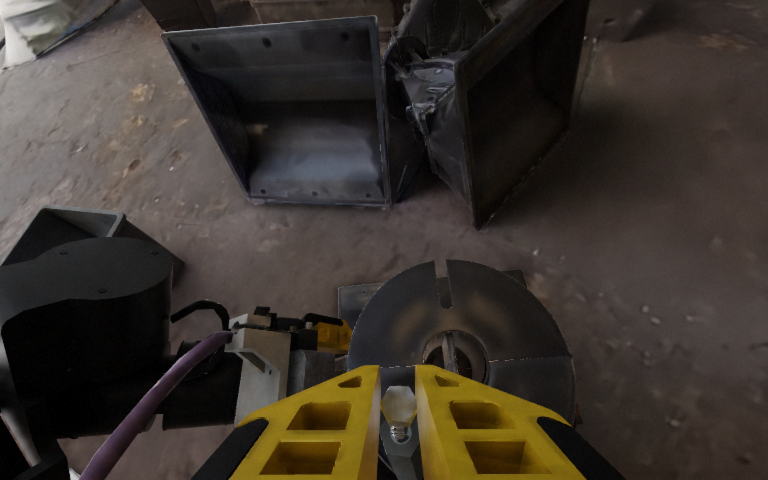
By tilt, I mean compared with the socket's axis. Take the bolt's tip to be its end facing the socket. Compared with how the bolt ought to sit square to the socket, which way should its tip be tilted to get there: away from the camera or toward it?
Toward it
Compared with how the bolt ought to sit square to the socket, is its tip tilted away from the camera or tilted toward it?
Away from the camera
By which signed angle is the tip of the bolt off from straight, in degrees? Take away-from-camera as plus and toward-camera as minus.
+3°
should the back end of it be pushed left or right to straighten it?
left
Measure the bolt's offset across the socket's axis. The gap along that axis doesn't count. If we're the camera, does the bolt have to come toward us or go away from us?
away from us
